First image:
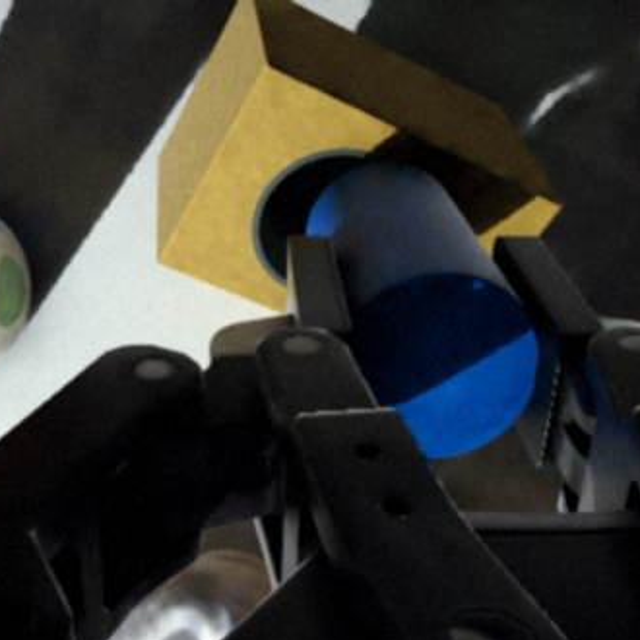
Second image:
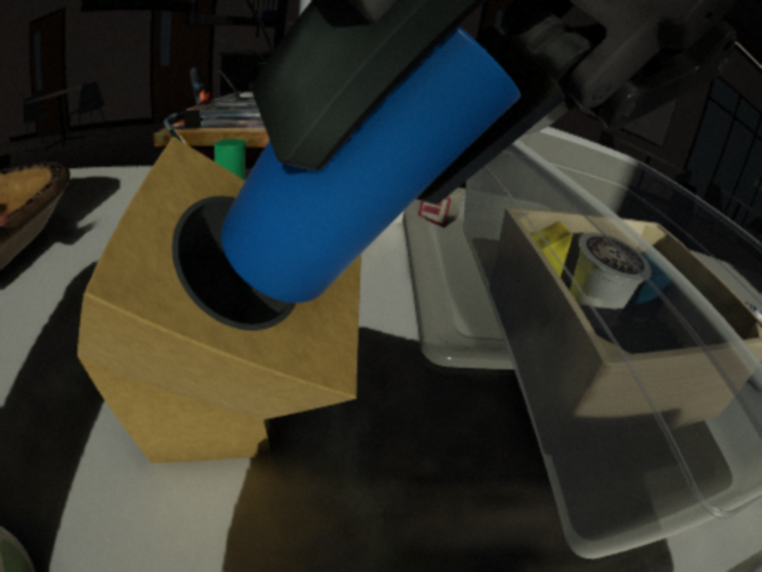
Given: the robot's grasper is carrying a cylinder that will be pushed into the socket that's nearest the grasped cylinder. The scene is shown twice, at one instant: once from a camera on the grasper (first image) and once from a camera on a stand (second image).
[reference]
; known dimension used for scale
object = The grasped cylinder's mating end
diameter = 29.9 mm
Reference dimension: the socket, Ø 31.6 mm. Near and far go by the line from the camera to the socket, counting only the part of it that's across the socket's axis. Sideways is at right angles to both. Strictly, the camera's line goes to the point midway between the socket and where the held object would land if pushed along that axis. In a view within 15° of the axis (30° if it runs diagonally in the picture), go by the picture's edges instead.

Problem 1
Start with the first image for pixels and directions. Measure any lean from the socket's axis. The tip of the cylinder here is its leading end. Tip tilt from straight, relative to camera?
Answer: 11.3° away from the camera.
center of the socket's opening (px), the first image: (337, 227)
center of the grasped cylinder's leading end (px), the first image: (380, 234)
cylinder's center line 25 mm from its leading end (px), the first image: (401, 281)
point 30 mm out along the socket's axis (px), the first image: (360, 313)
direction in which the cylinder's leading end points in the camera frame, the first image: [0.02, -0.43, 0.90]
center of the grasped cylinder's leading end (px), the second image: (277, 250)
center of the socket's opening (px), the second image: (241, 258)
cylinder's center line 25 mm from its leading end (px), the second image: (336, 174)
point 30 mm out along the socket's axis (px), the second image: (322, 184)
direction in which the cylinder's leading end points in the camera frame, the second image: [-0.63, 0.55, 0.55]
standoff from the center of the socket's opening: 4 mm
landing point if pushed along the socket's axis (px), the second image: (269, 258)
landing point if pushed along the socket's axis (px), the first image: (377, 224)
